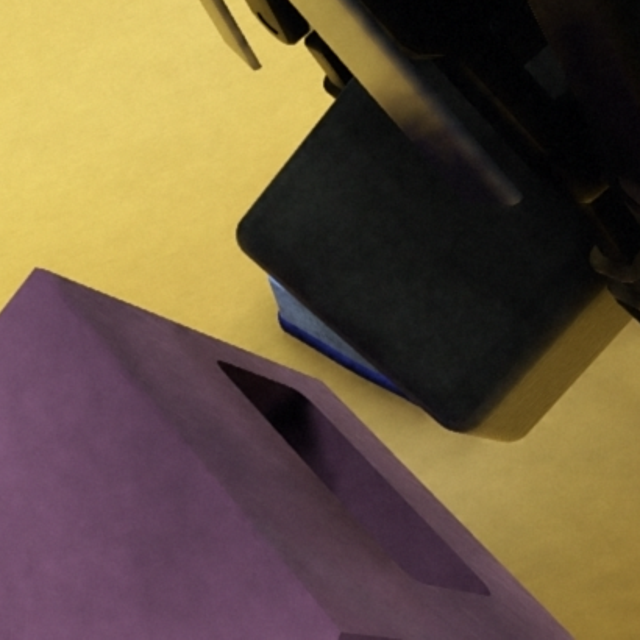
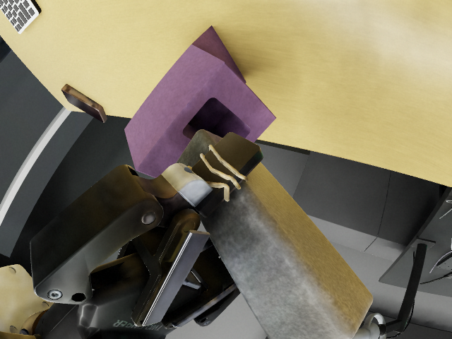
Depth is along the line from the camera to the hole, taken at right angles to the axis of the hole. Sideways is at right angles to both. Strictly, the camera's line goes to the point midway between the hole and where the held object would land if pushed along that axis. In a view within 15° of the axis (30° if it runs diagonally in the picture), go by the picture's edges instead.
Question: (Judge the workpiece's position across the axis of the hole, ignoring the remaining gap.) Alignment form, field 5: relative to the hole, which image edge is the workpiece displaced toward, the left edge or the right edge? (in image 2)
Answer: Left edge
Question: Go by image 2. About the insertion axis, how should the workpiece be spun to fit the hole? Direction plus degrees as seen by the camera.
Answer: CW 7.8°
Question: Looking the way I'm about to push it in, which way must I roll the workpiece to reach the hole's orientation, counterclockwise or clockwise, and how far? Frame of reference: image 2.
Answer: Clockwise, 7.8°.
